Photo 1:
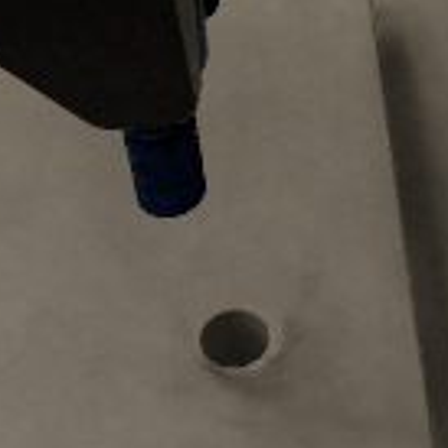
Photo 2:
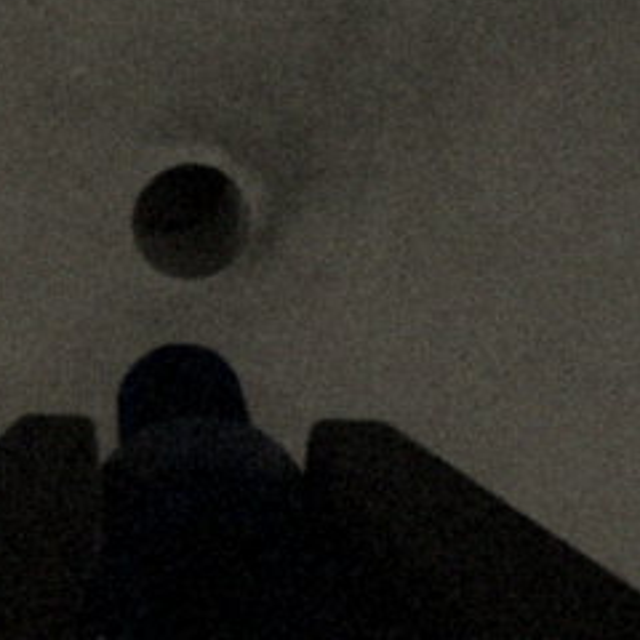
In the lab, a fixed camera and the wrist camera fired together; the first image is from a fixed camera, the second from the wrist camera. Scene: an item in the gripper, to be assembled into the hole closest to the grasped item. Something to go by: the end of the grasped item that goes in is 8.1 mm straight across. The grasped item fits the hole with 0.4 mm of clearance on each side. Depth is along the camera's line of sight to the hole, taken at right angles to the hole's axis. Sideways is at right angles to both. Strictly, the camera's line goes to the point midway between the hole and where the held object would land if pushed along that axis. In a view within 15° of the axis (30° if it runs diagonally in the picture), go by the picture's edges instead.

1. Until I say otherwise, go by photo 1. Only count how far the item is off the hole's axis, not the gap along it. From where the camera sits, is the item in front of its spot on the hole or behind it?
behind

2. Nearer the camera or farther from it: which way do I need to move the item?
Nearer the camera.

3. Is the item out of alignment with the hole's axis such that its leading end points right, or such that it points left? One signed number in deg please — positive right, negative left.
-1

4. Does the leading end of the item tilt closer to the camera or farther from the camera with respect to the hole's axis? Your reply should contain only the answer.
Closer

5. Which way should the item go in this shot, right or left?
It should go right.

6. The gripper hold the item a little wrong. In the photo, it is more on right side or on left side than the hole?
Left side
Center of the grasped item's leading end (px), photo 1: (171, 193)
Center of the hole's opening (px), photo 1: (234, 337)
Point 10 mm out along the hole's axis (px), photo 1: (226, 295)
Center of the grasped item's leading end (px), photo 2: (179, 400)
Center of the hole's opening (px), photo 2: (191, 221)
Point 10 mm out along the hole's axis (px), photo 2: (207, 257)
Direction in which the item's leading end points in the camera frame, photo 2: [-0.03, -0.21, 0.98]
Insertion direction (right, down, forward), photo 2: [-0.09, -0.22, 0.97]
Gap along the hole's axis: 25.6 mm
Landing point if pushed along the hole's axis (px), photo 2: (143, 287)
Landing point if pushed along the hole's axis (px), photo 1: (198, 314)

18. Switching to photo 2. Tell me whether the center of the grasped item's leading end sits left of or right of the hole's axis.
Left

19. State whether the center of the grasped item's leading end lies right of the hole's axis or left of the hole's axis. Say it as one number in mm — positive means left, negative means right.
5.3

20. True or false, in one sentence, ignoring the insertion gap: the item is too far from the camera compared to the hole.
True, it is too far from the camera.
